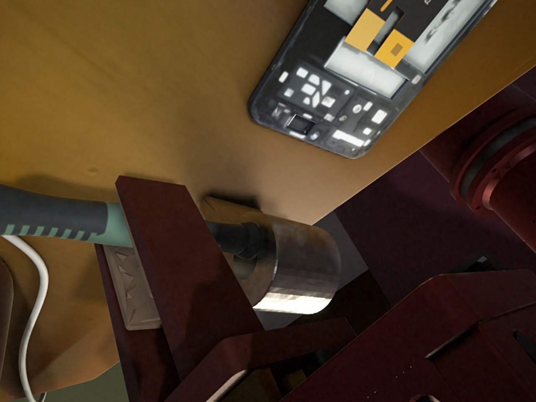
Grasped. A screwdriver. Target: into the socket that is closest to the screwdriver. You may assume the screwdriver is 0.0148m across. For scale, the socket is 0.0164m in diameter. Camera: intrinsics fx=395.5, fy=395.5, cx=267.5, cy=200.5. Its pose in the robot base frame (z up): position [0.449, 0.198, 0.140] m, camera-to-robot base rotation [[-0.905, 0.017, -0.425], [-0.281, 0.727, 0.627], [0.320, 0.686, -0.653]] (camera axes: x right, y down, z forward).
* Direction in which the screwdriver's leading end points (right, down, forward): [0.73, 0.16, 0.66]

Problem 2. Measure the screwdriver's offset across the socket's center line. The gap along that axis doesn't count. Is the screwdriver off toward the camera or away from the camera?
toward the camera

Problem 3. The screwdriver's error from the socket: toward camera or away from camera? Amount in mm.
Toward camera, 4.1 mm.

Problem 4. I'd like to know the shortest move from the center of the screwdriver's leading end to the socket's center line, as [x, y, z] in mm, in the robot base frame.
[2.7, 7.9, 2.4]
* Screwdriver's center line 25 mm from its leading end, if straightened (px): (199, 230)
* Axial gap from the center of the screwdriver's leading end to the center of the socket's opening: 0.0 mm

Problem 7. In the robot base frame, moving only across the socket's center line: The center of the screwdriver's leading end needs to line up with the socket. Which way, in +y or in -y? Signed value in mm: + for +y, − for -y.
7.9
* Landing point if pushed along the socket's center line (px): (254, 241)

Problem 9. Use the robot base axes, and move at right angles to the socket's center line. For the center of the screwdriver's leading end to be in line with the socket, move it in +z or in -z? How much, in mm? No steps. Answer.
2.4 mm +z
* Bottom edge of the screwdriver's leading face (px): (251, 258)

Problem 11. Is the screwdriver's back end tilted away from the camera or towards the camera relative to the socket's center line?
Towards
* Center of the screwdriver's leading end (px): (254, 241)
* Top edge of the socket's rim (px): (248, 238)

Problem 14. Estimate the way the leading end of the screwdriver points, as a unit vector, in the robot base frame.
[-0.94, 0.33, -0.08]

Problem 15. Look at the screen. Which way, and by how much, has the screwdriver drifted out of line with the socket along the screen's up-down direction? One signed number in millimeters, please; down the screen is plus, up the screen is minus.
-7.6 mm
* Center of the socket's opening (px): (244, 258)

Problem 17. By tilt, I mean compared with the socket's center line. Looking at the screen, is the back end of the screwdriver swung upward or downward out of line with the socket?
downward
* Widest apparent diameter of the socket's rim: 41 px
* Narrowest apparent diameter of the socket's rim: 24 px
